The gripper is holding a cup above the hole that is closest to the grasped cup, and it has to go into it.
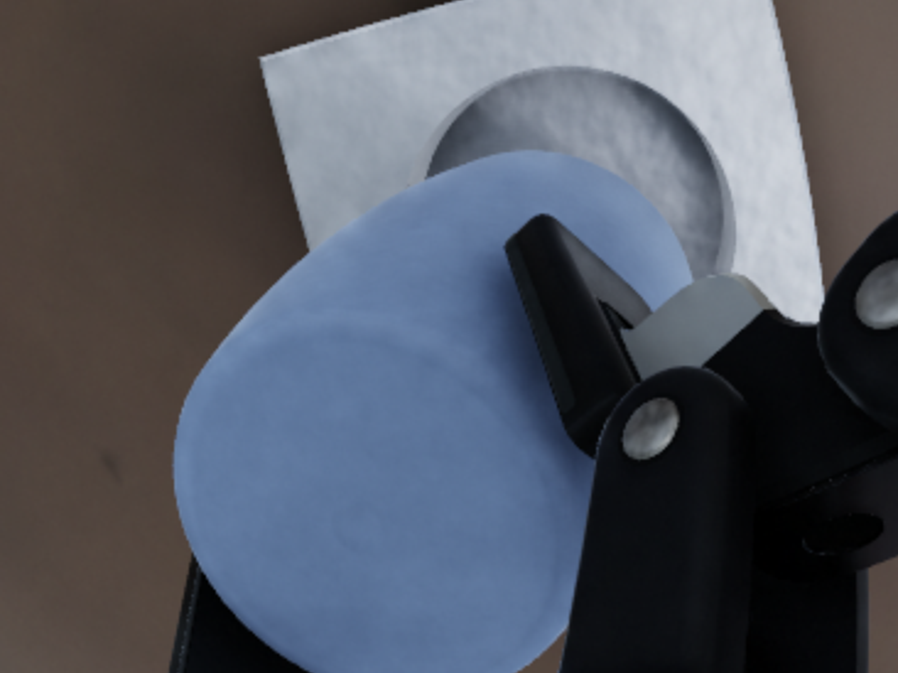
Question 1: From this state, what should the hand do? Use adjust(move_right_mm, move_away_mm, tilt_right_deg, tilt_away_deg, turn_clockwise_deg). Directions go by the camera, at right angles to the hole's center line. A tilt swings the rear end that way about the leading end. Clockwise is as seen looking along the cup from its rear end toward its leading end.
adjust(3.0, -18.9, 6, 3, 0)
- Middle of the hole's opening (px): (566, 239)
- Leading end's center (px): (531, 315)
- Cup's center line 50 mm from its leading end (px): (478, 383)
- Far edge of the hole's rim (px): (521, 390)
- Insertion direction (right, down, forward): [0.26, -0.19, 0.95]
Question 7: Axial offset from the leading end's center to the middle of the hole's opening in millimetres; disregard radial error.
Can't tell exactly from nearly end-on: about 0 to 12 mm. A look from the side would help.
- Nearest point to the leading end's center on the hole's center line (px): (565, 244)
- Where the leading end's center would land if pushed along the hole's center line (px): (533, 308)
